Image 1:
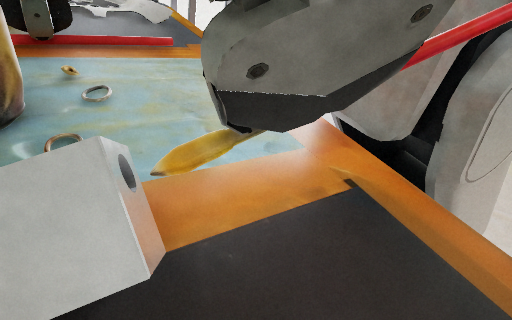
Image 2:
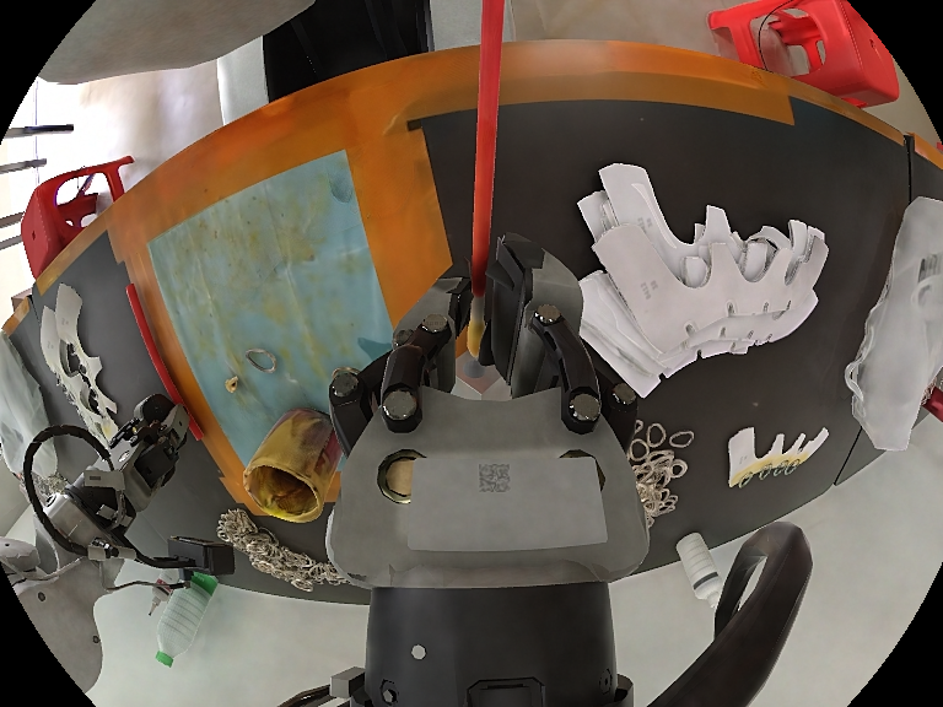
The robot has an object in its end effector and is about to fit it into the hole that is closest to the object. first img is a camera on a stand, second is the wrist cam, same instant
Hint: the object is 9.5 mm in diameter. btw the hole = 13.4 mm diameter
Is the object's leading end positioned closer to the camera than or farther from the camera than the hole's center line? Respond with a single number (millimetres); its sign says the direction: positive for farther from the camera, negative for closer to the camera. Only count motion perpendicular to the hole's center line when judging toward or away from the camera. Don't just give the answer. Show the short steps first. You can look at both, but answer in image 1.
Image 1: leading end at [149, 174], hole at [127, 173]
Image 2: leading end at [475, 357], hole at [474, 369]
Let g be the gap along the axis, d the offset away from image 1's camera, and s the offset downward in image 1
s ≈ 2.9 mm
In image 1 it looks 6.1 mm out along the axis: 0.97 g + 0.24 d = 6.1
In image 2 it looks 0.1 mm across the axis (right is positive): -0.82 d + 0.57 s = 0.1
Solving: g = 5.8 mm, d = 1.9 mm
So: 1.9

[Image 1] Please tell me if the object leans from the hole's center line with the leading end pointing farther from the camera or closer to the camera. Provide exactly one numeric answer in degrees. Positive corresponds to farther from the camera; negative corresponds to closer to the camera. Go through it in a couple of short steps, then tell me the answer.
If it were straight, the object would be seen about 80° from end-on
It's seen about 76° from end-on
Its tail end leans 80 - 76 = 4° closer to the camera, so its leading end points farther from the camera
So: 4

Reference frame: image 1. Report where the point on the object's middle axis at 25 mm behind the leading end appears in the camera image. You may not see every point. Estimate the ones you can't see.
[217, 144]

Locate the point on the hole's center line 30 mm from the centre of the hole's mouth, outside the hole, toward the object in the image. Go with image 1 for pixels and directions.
[214, 142]

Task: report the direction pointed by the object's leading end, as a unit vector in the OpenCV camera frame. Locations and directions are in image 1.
[-0.91, 0.42, -0.08]

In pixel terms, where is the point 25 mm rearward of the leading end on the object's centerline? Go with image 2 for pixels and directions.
[476, 327]

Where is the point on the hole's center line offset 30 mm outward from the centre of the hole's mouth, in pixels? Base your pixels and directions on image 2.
[476, 329]

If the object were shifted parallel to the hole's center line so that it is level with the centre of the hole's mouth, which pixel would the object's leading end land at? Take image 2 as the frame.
[475, 364]

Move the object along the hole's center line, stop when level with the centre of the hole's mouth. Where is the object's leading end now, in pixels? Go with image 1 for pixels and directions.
[132, 180]

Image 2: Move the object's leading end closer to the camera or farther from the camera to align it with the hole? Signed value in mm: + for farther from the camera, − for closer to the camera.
-3.4

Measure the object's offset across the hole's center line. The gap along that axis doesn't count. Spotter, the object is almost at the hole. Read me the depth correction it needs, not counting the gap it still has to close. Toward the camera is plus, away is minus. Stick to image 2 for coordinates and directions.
+3.4 mm
